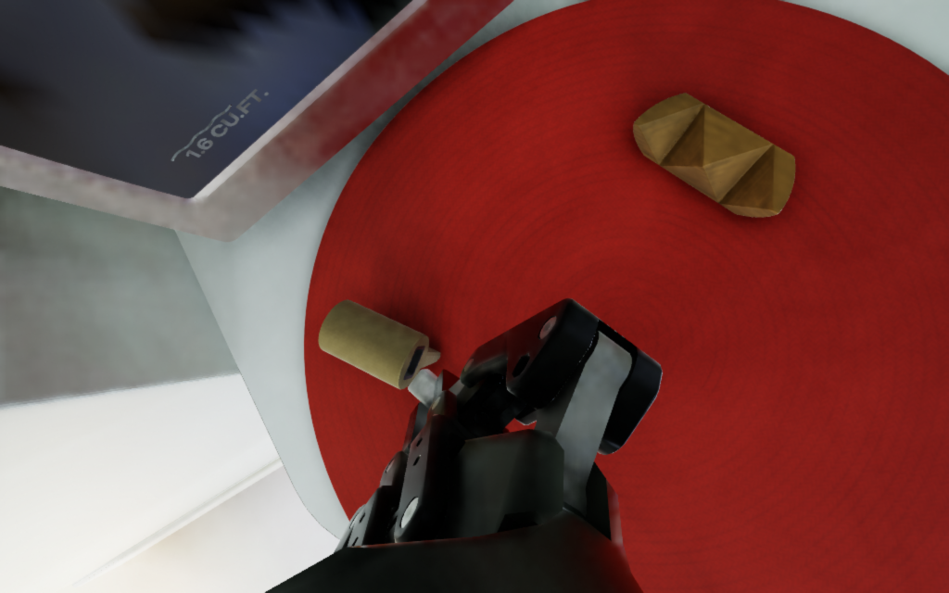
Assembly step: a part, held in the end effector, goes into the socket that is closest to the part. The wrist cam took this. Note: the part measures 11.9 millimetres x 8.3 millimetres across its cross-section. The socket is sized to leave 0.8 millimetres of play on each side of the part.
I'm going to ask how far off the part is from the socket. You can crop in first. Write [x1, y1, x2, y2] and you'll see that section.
[360, 330, 460, 430]
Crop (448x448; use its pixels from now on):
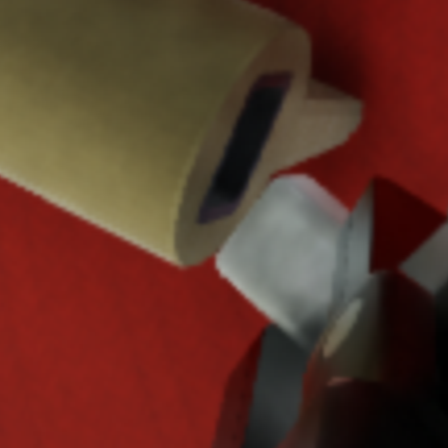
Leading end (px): (256, 215)
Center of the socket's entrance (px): (246, 146)
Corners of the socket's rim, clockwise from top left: (254, 88), (287, 85), (238, 201), (202, 211)
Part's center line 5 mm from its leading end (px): (291, 247)
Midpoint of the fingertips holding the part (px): (394, 334)
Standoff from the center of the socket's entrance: 4.6 mm
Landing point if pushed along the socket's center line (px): (218, 196)

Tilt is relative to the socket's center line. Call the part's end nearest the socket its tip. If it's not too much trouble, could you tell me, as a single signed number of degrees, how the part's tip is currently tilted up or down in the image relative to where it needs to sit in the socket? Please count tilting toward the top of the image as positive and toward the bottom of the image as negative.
+14°

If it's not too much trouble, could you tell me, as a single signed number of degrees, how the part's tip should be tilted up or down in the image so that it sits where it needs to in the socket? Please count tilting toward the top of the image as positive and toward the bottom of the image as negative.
-14°

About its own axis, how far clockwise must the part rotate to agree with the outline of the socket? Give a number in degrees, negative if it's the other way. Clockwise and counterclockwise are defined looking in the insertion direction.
-2

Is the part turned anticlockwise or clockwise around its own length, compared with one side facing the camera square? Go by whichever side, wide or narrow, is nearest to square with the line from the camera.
Anticlockwise

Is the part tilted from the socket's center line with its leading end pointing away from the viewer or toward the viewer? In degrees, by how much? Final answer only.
Away, 1 degree
